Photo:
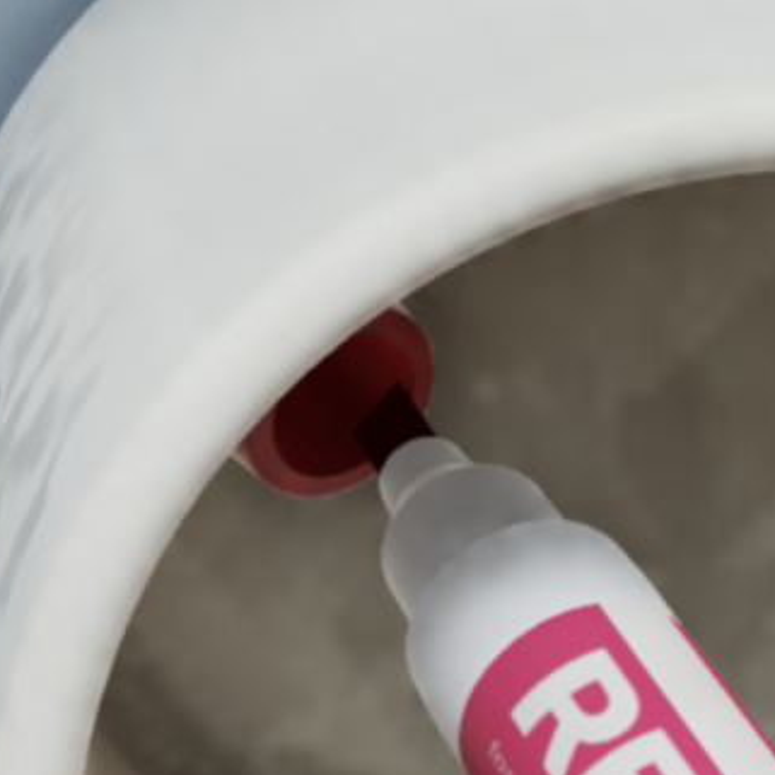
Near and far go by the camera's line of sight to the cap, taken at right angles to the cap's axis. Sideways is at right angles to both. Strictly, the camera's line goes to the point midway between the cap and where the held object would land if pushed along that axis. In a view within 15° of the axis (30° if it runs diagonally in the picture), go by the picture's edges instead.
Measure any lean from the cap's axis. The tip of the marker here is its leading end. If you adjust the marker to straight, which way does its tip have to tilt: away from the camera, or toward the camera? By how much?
Toward the camera, 11 degrees
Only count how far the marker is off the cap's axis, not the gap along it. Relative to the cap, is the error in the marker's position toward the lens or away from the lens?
Toward the lens
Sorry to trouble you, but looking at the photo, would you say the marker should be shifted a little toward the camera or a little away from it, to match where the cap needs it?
away
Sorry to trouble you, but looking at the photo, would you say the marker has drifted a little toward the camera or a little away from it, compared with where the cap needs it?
toward
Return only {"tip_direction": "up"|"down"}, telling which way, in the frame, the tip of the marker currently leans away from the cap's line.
{"tip_direction": "up"}
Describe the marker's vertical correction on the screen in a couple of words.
Move it down
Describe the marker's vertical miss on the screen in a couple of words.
Too far up
